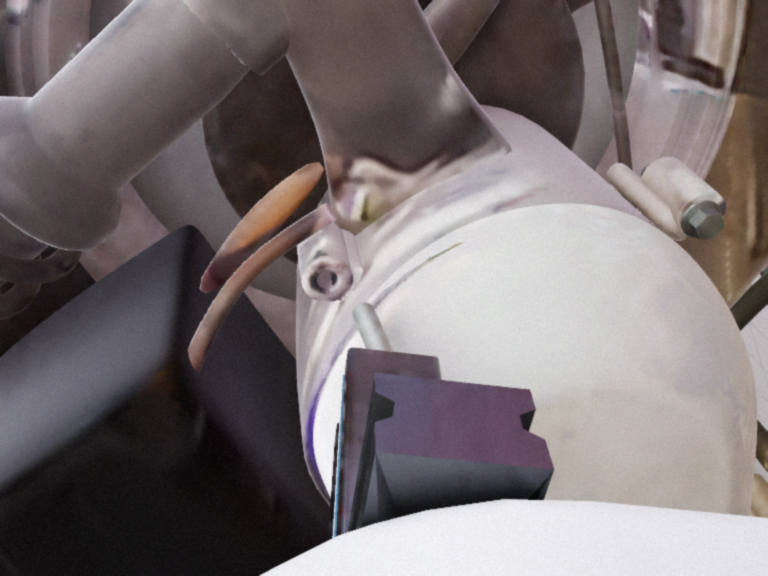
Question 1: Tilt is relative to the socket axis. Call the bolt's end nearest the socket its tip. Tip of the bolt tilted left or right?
Left

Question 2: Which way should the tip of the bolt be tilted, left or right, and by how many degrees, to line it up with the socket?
Right, 7 degrees

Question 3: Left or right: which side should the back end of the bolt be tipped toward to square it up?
Left

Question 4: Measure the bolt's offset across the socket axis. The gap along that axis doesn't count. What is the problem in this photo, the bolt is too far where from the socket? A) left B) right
B

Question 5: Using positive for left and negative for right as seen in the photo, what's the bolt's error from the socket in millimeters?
-7.8 mm

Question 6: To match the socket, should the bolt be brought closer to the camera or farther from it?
Farther

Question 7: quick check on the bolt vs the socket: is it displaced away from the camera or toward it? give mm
toward the camera, 3.5 mm

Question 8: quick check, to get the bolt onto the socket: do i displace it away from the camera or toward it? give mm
away from the camera, 3.5 mm
